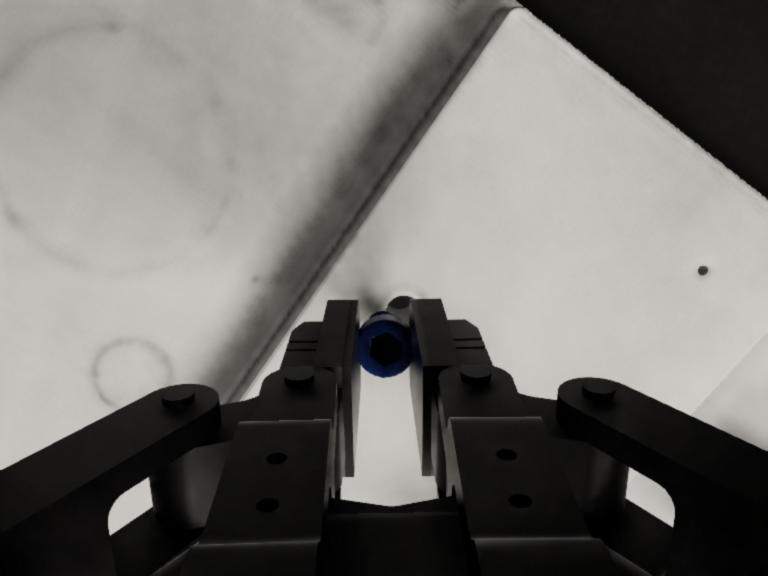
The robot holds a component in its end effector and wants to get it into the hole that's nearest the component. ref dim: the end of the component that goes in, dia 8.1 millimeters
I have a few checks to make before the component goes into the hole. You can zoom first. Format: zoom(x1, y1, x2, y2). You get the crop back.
zoom(290, 280, 430, 420)
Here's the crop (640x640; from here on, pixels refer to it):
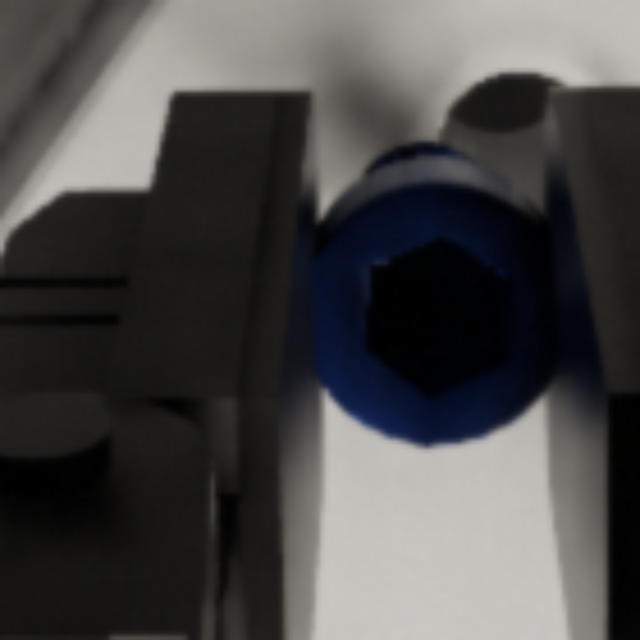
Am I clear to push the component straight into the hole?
Not yet. Tilt the component's rear end 12° away from the camera, pivoting on its leading end. Shift the component 5.8 mm right and 1.3 mm toward the camera. Then guide it straight in.
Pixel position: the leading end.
[423, 213]
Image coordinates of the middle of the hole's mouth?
[518, 148]
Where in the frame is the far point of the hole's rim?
[529, 221]
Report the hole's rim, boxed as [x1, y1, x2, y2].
[438, 73, 597, 222]
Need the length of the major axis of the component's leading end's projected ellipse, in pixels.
148 px
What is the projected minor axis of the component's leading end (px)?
144 px
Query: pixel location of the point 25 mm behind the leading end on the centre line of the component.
[435, 303]
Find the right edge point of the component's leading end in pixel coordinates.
[496, 201]
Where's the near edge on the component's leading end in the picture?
[411, 140]
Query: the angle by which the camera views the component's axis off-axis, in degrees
10°
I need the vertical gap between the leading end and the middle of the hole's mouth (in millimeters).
4.1 mm
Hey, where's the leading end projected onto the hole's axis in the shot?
[523, 175]
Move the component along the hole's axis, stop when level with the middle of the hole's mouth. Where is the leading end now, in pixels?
[420, 185]
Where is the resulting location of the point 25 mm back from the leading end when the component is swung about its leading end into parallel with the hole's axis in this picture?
[447, 409]
